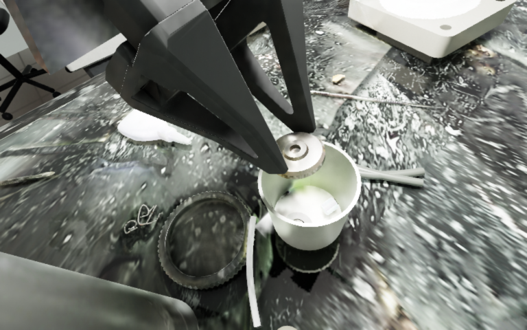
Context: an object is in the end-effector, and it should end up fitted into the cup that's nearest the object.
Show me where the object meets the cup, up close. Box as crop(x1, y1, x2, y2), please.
crop(150, 20, 380, 250)
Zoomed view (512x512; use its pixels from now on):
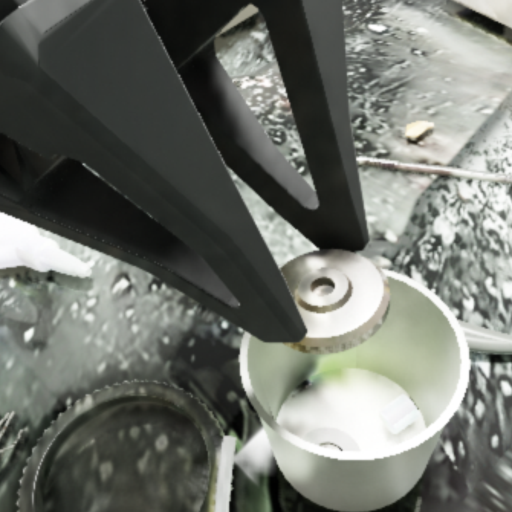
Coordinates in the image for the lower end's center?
[325, 305]
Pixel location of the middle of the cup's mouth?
[350, 351]
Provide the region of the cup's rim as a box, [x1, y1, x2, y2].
[246, 271, 461, 451]
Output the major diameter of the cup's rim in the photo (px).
214 px
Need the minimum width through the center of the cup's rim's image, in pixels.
180 px
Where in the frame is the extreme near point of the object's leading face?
[325, 356]
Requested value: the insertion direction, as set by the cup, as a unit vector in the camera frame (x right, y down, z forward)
[0.14, 0.57, 0.81]
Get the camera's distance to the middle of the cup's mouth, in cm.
14.8 cm
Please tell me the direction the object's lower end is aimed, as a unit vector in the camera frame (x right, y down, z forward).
[0.21, 0.61, 0.76]
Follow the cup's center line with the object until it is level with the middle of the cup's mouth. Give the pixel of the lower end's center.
[327, 340]
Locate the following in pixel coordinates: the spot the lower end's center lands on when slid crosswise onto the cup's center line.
[351, 316]
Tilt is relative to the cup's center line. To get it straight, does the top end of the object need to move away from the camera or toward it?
Toward
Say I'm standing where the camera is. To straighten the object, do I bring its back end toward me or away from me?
Toward
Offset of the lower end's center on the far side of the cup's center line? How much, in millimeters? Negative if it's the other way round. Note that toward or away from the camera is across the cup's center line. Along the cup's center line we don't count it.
3.7
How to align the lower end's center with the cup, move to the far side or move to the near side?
near side
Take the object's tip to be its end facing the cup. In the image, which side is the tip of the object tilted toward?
Right
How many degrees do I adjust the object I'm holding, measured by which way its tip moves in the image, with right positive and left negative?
-5°
